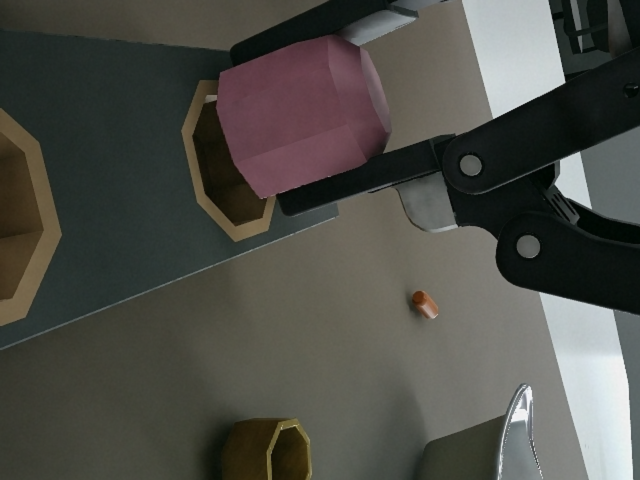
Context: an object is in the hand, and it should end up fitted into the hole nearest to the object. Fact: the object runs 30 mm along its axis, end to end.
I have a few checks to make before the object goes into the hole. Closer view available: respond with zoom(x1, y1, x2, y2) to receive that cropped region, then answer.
zoom(130, 0, 420, 290)
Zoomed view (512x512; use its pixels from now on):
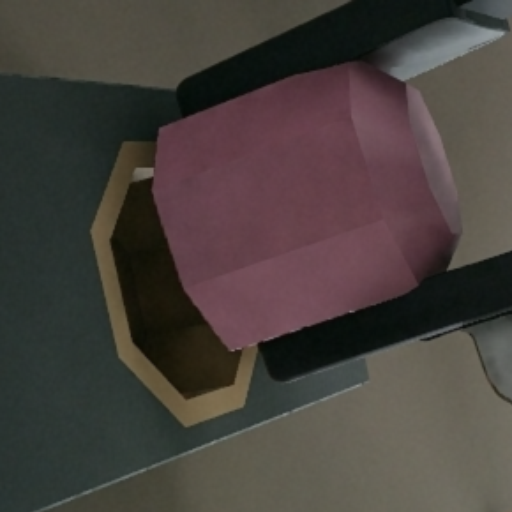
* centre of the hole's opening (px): [186, 281]
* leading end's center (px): [210, 241]
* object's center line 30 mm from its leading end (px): [435, 160]
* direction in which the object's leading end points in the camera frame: [-0.92, 0.27, 0.30]
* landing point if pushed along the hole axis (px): [171, 250]
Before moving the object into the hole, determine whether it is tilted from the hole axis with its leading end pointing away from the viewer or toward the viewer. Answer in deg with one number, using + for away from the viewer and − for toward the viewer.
-11
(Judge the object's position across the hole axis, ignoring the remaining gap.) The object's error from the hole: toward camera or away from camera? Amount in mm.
Toward camera, 2 mm.
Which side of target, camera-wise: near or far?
Near.
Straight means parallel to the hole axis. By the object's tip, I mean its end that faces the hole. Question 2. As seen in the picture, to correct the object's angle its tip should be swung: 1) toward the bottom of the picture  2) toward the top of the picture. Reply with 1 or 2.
2
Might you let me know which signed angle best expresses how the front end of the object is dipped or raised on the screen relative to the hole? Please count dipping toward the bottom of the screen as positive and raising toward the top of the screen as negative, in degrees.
+6°
